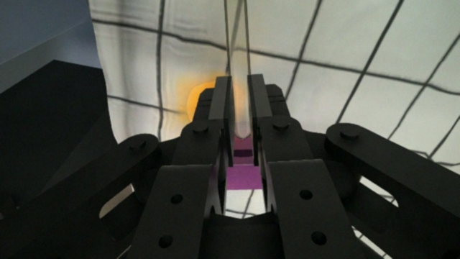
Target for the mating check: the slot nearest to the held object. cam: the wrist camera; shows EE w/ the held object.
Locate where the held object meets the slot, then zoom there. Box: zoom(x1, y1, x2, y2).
zoom(190, 70, 320, 200)
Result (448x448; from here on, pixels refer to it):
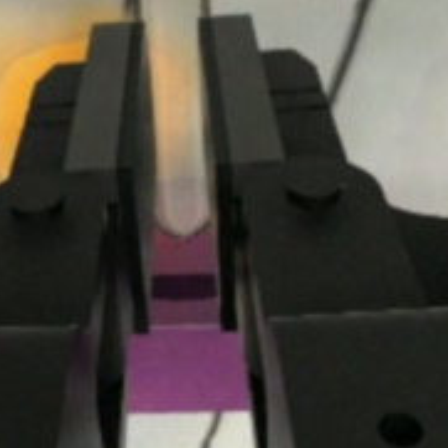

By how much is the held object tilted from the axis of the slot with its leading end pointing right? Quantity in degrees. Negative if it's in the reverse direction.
0.3

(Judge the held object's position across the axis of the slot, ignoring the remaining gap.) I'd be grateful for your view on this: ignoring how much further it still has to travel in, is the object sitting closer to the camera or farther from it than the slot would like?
closer

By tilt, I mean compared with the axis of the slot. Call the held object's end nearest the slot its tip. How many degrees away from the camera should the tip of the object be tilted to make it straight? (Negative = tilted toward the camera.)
12.7°

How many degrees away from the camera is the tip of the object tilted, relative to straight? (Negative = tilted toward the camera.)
-12.7°

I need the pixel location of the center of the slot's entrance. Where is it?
(186, 287)

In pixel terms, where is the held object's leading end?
(184, 238)

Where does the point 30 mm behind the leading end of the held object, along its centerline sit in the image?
(172, 36)

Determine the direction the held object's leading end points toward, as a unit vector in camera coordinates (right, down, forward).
[0.07, 0.92, 0.40]

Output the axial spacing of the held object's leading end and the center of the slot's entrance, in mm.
14.2 mm

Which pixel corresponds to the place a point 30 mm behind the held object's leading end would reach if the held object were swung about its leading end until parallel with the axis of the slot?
(175, 54)

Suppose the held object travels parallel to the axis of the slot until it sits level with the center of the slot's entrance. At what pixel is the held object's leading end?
(187, 309)

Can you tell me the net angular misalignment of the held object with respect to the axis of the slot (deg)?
12.7°
